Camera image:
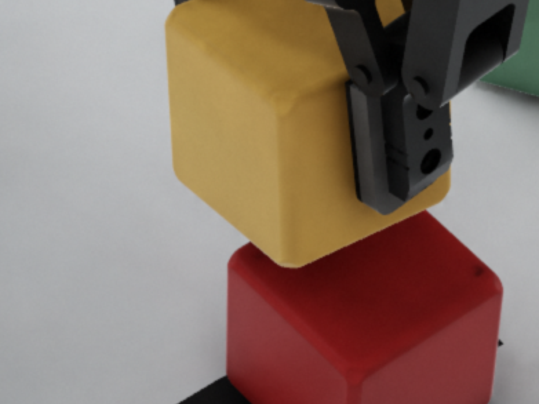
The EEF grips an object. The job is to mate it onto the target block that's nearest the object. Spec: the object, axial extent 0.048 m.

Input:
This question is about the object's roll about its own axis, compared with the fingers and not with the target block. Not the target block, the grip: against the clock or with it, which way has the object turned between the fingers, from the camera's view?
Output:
with
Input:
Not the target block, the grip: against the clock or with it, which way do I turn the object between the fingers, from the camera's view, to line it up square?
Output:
against
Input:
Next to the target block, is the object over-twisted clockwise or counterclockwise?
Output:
clockwise
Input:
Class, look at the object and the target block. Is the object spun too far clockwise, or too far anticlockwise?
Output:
clockwise
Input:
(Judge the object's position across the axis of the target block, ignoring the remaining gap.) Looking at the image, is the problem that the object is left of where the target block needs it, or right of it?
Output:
It's left of it.
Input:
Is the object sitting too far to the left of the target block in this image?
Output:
Yes
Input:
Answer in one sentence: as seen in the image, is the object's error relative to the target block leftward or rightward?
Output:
Its error is leftward.
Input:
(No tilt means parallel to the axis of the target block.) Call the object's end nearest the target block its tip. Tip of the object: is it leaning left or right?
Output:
Right.
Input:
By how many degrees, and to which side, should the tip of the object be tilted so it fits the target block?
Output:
3° to the left
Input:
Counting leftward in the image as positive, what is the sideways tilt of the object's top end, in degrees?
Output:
3°
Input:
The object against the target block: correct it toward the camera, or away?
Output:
toward the camera
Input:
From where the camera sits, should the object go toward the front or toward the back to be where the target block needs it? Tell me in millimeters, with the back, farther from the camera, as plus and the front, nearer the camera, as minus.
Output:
-8.5 mm
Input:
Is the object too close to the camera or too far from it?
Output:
Too far
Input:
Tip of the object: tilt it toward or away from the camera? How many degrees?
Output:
Away, 12°
